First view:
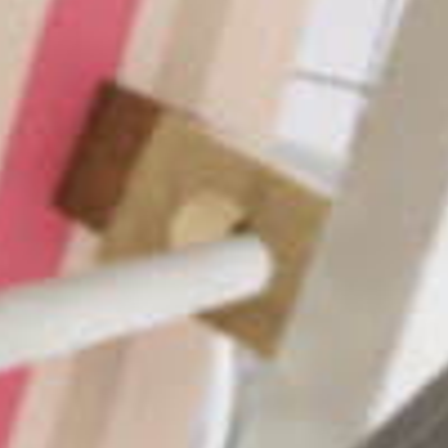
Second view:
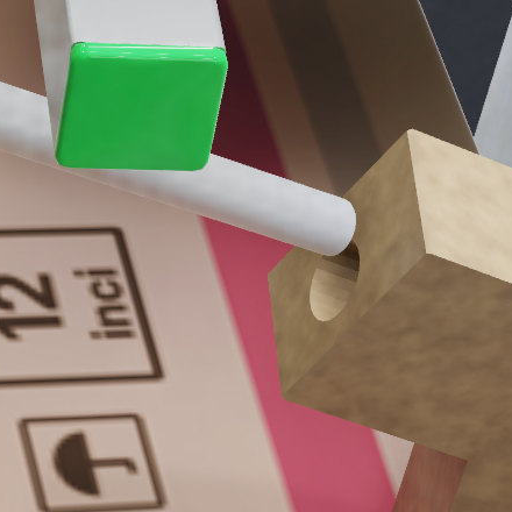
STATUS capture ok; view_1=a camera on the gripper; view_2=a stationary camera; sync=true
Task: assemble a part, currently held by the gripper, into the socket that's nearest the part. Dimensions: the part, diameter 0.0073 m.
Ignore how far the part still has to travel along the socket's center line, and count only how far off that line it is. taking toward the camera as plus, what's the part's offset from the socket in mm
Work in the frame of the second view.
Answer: +6.0 mm
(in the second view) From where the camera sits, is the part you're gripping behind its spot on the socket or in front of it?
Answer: In front
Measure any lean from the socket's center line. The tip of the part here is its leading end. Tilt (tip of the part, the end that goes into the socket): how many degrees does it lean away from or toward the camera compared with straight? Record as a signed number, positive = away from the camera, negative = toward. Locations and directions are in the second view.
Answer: 13°
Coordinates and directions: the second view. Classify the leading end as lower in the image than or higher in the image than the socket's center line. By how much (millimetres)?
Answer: 6.1 mm higher
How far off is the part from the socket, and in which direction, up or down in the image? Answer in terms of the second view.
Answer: 6.1 mm up
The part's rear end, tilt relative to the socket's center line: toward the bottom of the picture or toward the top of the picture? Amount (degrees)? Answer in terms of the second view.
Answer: 1° down
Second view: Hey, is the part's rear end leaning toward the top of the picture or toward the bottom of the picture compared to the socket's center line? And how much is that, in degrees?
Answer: 1° down
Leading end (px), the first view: [242, 264]
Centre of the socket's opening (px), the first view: [208, 237]
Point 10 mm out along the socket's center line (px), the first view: [171, 226]
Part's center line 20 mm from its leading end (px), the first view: [172, 283]
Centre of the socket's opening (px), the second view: [334, 279]
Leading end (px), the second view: [334, 227]
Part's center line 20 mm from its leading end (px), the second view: [214, 187]
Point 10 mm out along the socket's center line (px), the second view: [267, 255]
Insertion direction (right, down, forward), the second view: [0.80, 0.29, 0.53]
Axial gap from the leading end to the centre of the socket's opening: 5.9 mm
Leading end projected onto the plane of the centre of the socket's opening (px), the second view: [373, 241]
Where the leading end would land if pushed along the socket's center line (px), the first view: [263, 270]
